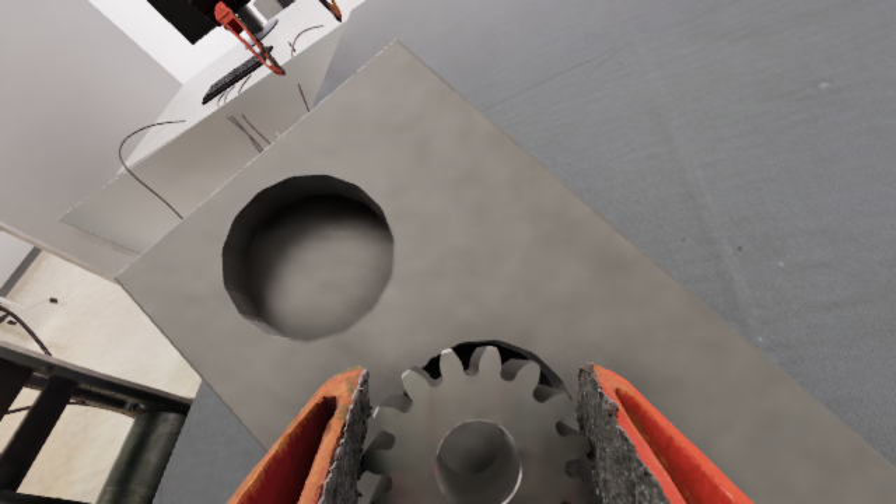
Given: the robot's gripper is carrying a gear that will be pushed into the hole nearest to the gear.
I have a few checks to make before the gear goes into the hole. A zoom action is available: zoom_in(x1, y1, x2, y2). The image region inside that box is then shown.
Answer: zoom_in(190, 54, 640, 504)
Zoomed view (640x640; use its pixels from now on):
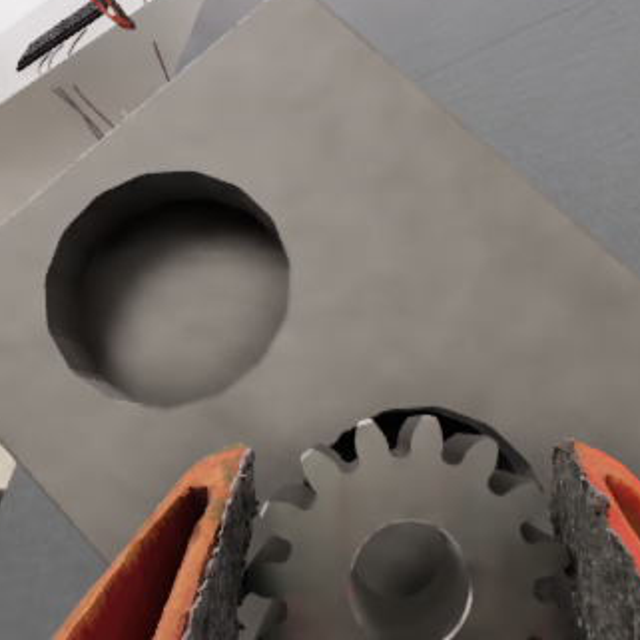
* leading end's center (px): (396, 547)
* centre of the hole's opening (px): (423, 542)
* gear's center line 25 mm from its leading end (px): (410, 584)
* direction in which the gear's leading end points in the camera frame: [-0.02, 0.22, 0.98]
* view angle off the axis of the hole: 10 deg
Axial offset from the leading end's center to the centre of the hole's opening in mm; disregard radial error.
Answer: Hard to tell from nearly end-on: probably 5 to 18 mm. A look from the side would help.
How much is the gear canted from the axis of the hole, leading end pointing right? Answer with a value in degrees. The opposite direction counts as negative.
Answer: 0
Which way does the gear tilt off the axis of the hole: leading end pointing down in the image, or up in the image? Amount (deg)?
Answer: up, 1 deg
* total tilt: 1 deg
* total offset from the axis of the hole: 5.1 mm
